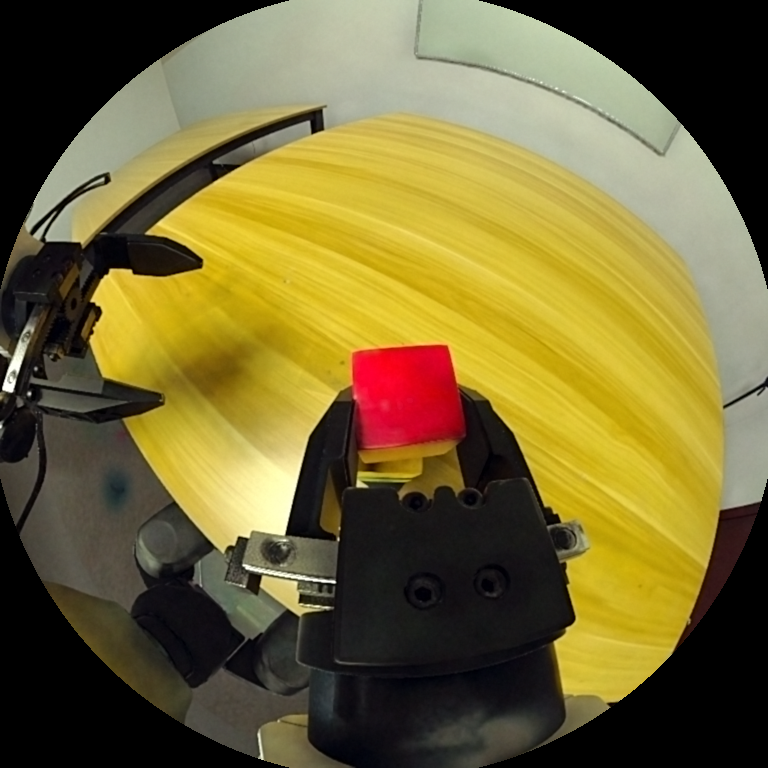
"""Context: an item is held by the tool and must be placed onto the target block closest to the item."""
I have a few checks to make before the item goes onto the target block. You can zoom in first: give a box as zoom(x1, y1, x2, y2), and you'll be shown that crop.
zoom(300, 310, 470, 480)
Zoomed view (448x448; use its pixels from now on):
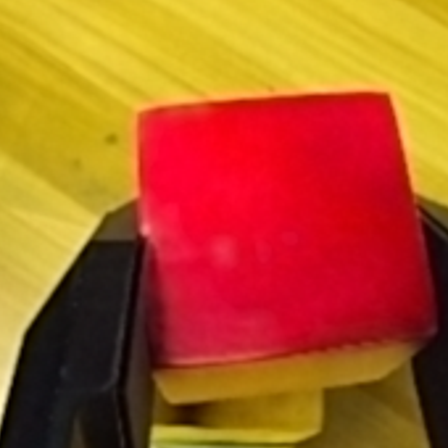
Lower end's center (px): (264, 291)
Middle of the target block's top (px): (223, 329)
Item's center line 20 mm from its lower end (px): (273, 260)
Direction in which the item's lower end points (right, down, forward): [-0.02, 0.38, 0.92]
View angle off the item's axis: 15 degrees
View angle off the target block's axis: 12 degrees
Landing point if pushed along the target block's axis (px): (263, 294)

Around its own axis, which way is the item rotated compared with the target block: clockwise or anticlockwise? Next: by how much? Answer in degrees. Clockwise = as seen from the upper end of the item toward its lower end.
Anticlockwise, 7 degrees

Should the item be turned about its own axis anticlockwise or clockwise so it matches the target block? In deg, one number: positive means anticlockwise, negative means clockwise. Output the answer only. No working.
-7

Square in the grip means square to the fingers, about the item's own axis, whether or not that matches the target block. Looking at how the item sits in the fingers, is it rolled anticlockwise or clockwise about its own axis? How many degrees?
Anticlockwise, 5 degrees

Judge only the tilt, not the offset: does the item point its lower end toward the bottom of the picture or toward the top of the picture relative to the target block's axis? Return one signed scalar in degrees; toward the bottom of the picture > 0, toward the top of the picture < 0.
0

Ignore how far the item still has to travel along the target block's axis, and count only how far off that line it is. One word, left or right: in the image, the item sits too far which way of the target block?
right

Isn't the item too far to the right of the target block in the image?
Yes

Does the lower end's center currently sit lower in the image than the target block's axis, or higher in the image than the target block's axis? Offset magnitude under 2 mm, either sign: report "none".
Higher
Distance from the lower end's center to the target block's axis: 10.4 mm
